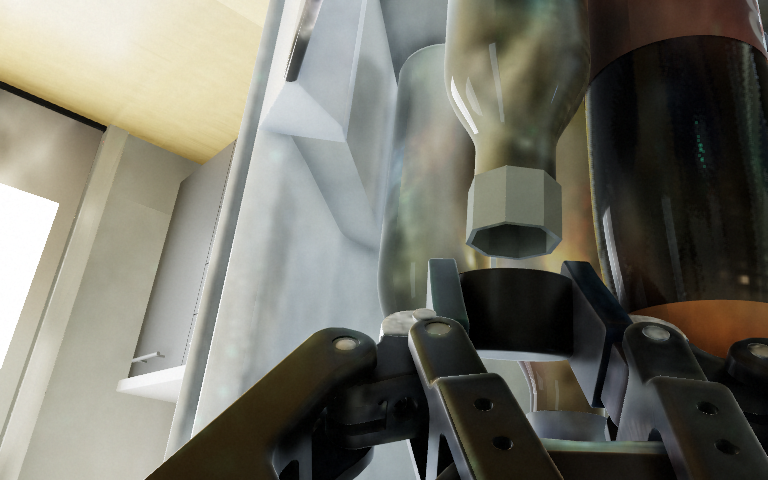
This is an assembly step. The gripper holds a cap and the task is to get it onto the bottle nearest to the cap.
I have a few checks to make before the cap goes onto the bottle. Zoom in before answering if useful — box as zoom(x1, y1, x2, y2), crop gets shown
zoom(420, 150, 630, 360)
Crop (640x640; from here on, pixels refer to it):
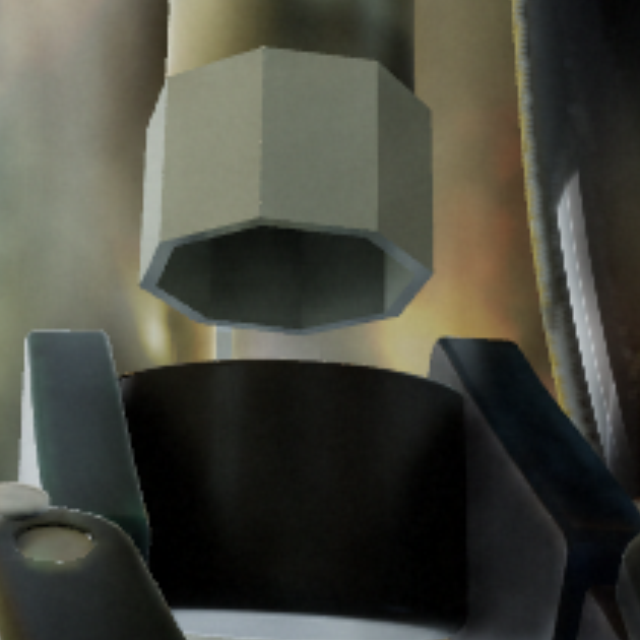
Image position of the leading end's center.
(282, 394)
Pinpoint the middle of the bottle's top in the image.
(281, 282)
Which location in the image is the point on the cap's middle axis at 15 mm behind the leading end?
(279, 569)
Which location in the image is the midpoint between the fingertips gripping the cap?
(254, 438)
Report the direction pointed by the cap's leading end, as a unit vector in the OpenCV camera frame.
[0.07, -0.97, 0.24]
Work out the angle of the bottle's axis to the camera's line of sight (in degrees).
67°
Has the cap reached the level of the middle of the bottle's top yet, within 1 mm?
no
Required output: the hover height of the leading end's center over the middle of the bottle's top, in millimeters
10.5 mm
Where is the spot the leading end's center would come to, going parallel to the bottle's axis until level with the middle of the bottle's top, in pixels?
(283, 283)
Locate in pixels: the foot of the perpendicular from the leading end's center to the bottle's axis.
(279, 393)
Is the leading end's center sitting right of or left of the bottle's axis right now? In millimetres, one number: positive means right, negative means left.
+0.2
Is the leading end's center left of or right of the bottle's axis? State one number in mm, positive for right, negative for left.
+0.2
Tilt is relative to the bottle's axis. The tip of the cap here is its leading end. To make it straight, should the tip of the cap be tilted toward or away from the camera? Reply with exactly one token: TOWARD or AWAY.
AWAY
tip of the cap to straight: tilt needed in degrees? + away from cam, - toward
+9°
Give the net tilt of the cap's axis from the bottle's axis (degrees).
9°
